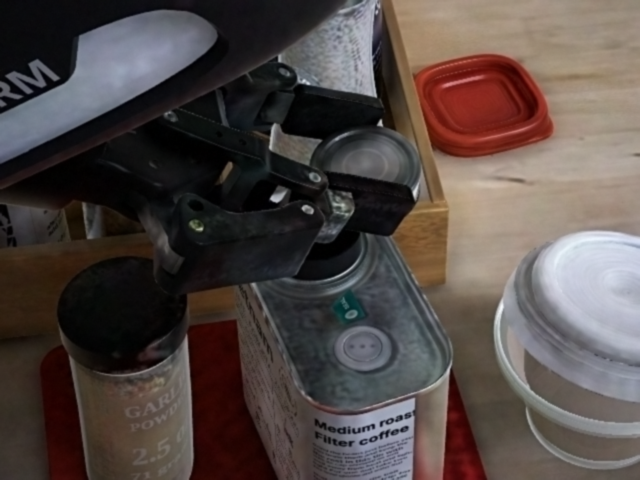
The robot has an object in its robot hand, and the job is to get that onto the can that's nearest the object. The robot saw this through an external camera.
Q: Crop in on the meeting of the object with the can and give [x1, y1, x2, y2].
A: [210, 0, 590, 380]
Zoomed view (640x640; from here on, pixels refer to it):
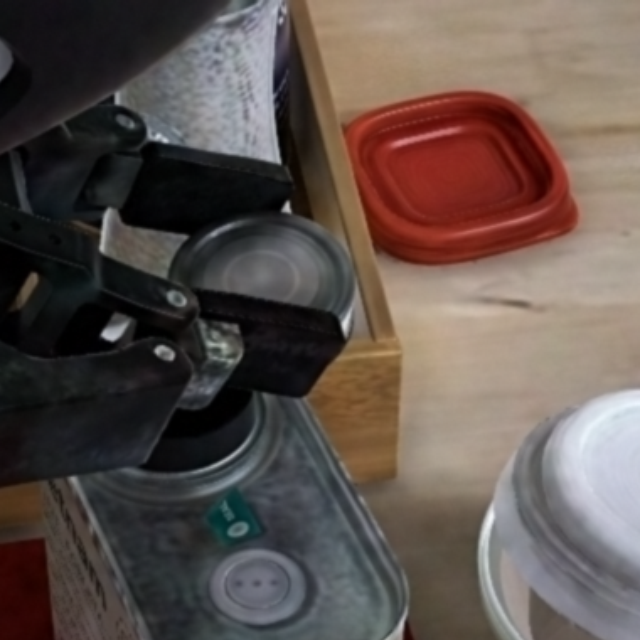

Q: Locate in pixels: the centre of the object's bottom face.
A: [261, 314]

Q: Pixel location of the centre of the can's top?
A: [172, 380]

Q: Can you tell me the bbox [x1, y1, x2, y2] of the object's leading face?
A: [169, 244, 353, 387]

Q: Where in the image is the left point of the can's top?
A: [88, 382]

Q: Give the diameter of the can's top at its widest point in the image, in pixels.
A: 167

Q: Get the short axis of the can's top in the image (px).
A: 119

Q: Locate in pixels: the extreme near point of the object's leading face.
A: [264, 388]

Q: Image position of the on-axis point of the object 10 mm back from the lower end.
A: [261, 287]

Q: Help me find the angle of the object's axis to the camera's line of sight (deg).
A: 38.7

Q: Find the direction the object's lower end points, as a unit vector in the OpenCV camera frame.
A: [0.03, 0.60, 0.80]

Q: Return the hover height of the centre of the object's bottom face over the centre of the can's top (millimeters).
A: 6

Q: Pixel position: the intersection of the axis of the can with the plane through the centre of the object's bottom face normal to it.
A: [171, 362]

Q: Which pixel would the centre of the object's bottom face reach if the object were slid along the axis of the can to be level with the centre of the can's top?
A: [261, 333]

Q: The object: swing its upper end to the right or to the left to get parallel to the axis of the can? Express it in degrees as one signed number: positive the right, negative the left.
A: 0.5

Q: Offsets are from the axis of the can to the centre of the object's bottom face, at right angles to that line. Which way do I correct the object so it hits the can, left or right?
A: left

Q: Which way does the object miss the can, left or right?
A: right

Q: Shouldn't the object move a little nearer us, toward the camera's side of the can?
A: Yes

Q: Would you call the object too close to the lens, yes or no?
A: No

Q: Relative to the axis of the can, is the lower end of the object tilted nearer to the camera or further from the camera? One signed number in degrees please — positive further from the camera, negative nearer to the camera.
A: 7.1
